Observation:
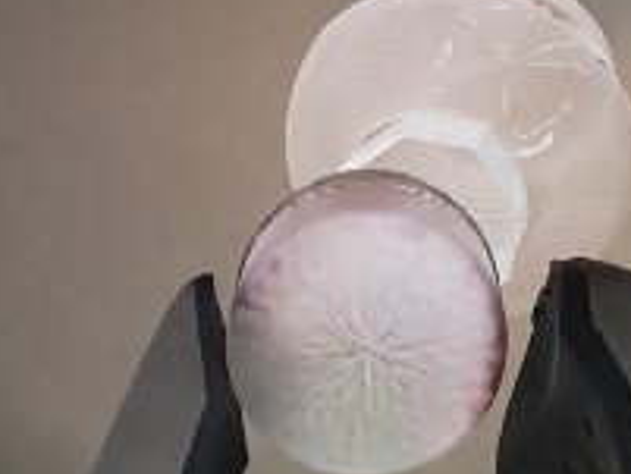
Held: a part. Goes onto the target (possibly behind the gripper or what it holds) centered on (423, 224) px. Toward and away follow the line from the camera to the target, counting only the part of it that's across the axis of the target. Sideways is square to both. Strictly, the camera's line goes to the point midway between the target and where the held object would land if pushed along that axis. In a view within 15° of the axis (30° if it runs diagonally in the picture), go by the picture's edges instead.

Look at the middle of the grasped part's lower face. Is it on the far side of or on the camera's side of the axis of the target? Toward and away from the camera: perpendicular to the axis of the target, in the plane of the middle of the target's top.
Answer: far side
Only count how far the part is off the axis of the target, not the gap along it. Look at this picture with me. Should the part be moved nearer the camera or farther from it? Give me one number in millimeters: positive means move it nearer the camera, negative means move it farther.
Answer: +9.1 mm
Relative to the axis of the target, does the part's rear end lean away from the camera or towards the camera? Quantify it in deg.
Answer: towards, 4.6°
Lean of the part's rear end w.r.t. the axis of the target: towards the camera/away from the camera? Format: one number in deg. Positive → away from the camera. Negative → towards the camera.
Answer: -4.6
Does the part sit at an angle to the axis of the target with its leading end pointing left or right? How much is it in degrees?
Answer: left, 8.2°
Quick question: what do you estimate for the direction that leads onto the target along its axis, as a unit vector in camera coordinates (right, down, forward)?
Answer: [0.09, -0.12, 0.99]
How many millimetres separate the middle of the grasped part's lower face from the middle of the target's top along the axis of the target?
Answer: Unclear when looking along the axis: probably 6 to 23 mm. A side view would settle it.
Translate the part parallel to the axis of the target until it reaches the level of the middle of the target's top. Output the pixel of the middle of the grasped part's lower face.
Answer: (380, 275)
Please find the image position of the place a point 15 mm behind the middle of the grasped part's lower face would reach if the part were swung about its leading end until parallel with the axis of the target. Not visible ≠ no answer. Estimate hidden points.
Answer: (350, 335)
